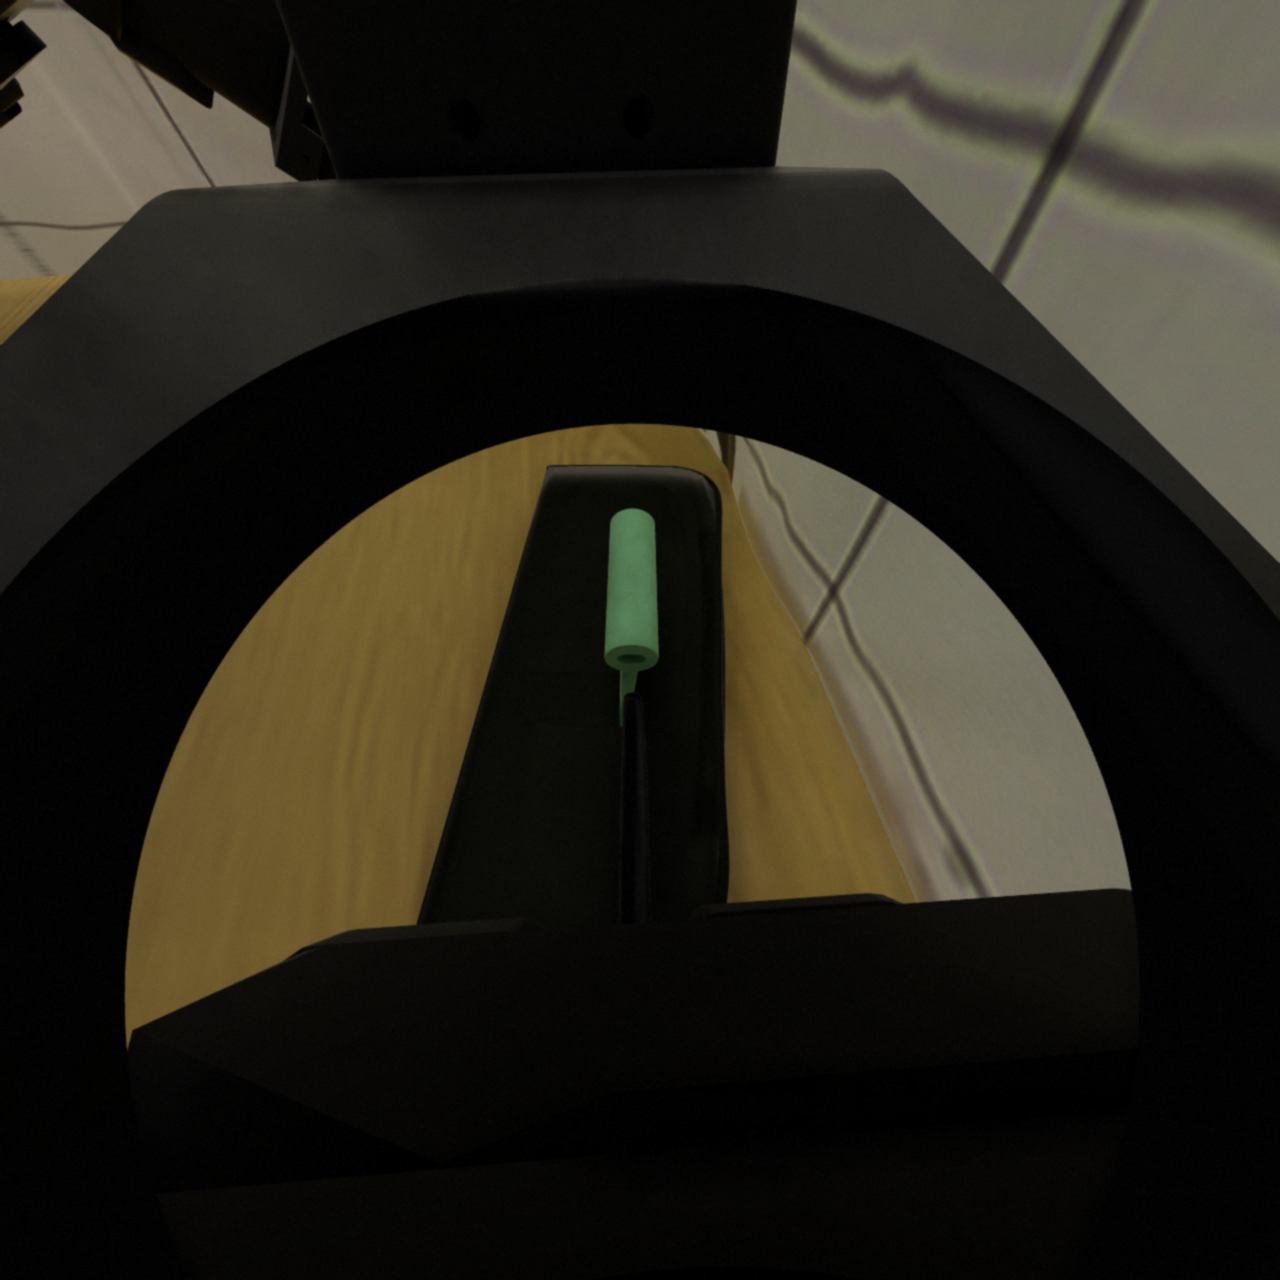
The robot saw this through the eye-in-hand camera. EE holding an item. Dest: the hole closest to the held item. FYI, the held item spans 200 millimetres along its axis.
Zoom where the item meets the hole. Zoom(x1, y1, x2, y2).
zoom(480, 560, 740, 820)
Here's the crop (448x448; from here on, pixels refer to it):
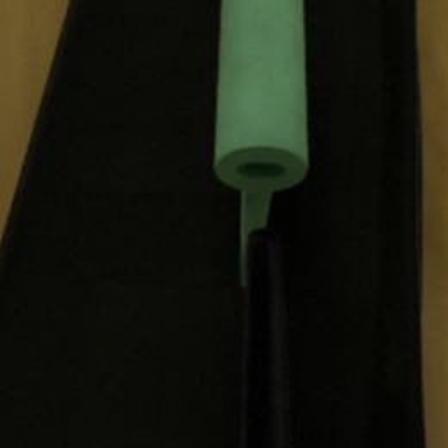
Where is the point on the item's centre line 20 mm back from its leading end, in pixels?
(263, 378)
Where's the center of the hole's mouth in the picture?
(261, 170)
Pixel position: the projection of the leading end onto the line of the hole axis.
(260, 223)
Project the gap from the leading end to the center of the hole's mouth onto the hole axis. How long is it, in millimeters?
8.5 mm
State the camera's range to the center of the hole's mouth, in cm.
11.5 cm
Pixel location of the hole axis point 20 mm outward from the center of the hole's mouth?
(260, 303)
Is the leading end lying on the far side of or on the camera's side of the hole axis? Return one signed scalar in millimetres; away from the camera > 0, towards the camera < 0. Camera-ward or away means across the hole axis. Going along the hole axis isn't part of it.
1.6
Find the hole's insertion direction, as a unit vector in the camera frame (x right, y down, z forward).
[0.00, -0.84, 0.54]
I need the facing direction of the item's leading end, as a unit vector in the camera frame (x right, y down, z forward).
[-0.01, -0.95, 0.30]
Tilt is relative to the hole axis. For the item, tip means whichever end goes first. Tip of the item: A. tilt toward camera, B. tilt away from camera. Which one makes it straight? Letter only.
B
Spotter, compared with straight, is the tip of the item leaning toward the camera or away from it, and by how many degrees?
Toward the camera, 14.9°
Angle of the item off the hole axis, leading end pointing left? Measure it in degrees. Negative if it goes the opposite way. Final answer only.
0.4
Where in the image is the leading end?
(262, 228)
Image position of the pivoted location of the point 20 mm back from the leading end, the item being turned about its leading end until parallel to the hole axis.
(262, 372)
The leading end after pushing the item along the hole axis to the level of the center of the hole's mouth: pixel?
(263, 175)
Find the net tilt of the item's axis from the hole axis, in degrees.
15.0°
